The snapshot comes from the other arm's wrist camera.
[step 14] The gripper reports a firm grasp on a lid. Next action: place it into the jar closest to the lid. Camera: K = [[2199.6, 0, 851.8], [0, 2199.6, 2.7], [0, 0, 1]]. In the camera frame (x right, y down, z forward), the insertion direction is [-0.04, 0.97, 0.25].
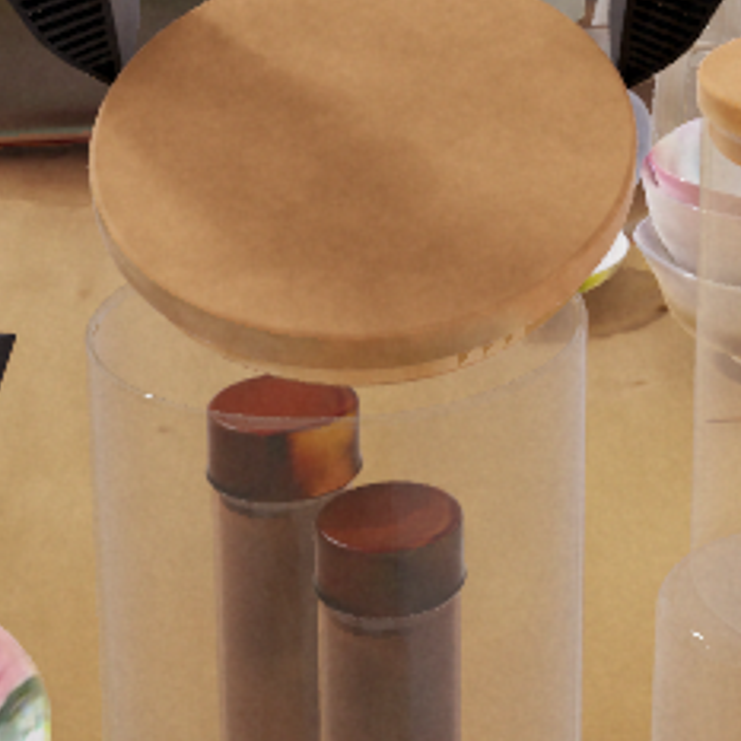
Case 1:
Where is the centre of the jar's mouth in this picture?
(341, 316)

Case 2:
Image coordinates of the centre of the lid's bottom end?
(373, 204)

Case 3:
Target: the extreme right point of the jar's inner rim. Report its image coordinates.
(579, 305)

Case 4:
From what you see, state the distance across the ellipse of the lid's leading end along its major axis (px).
478 px

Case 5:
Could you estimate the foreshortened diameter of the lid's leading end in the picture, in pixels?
338 px

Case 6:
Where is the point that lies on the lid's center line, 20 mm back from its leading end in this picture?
(369, 131)

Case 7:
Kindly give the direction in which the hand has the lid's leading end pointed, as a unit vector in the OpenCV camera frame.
[-0.10, 0.75, 0.65]

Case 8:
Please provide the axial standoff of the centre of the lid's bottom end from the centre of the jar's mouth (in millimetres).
27.0 mm

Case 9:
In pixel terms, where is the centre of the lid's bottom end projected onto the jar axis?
(339, 189)

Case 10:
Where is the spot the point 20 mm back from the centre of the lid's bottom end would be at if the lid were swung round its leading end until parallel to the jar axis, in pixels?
(372, 106)

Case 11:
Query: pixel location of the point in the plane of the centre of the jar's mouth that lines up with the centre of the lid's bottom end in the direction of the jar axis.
(374, 333)

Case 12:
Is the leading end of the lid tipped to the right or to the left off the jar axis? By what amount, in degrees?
right, 2°

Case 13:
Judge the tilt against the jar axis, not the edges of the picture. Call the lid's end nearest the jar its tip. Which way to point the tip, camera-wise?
Toward the camera.

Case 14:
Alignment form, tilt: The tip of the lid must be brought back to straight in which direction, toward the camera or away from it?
The tip must be brought back 27° toward the camera.

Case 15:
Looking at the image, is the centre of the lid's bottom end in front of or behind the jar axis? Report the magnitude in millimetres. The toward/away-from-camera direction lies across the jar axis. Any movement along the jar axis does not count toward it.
in front, 9.9 mm

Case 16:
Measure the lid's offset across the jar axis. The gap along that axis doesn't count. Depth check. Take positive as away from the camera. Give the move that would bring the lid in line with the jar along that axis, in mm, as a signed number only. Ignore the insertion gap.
+9.9
